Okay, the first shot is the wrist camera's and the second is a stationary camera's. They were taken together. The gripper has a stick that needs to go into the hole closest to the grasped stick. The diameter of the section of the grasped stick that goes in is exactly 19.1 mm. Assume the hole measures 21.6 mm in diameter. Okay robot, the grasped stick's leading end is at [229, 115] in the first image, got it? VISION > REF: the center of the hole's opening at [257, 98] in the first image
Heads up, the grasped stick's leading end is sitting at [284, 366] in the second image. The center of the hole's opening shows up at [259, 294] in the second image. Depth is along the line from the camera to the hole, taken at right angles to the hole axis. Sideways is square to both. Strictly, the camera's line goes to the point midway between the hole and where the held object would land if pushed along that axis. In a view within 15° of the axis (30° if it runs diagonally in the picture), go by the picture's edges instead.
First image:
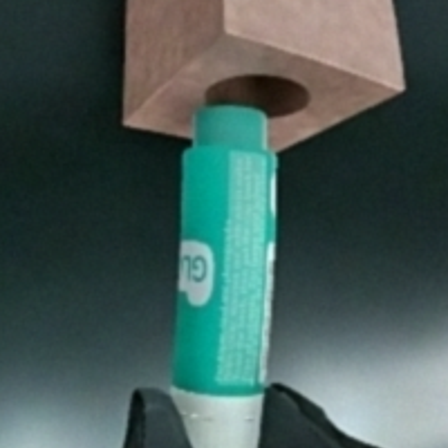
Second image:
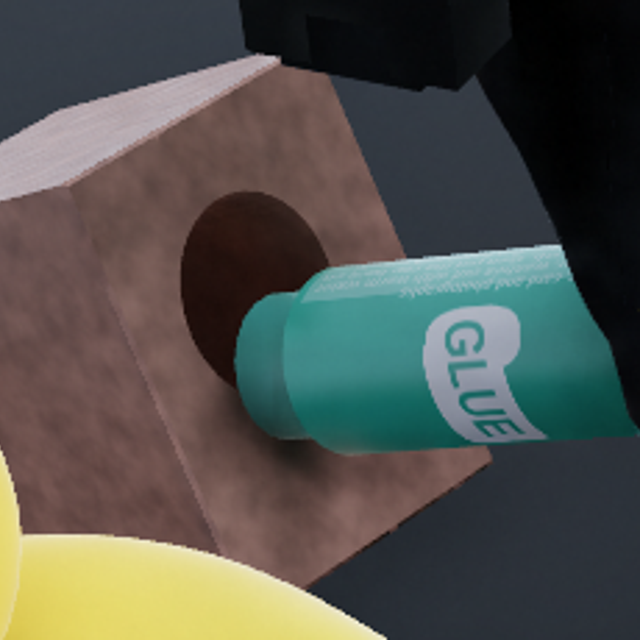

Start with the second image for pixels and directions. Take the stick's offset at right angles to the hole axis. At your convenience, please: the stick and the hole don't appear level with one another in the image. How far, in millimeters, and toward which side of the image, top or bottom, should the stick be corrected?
Toward the top, 7.7 mm

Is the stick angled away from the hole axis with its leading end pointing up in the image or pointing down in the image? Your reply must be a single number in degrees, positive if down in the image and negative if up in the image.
-6

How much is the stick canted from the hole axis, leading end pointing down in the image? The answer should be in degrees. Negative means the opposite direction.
-6

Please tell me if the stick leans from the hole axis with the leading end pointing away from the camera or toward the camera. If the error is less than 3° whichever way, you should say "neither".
toward

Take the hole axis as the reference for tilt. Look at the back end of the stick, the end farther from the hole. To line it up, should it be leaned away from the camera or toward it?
Toward it
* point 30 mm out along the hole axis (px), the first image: [257, 247]
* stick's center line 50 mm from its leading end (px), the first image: [220, 360]
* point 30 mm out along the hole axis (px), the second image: [462, 247]
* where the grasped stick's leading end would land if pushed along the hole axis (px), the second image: [272, 368]
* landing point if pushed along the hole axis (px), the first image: [229, 107]

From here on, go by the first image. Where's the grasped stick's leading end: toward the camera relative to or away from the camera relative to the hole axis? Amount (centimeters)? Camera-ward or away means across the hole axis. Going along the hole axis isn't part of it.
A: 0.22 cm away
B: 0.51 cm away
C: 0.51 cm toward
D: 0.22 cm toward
B
